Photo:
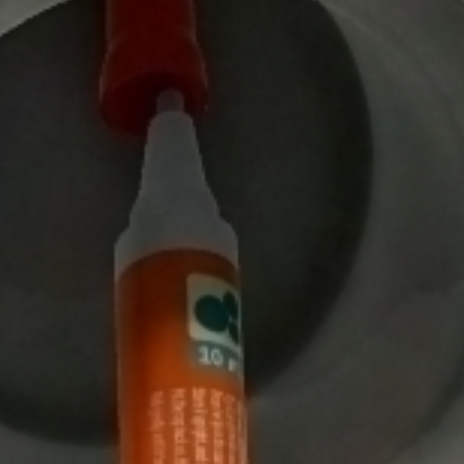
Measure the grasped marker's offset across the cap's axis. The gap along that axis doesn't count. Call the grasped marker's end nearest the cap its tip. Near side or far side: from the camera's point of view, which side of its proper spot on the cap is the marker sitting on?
Near side
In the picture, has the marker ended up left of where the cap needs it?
No
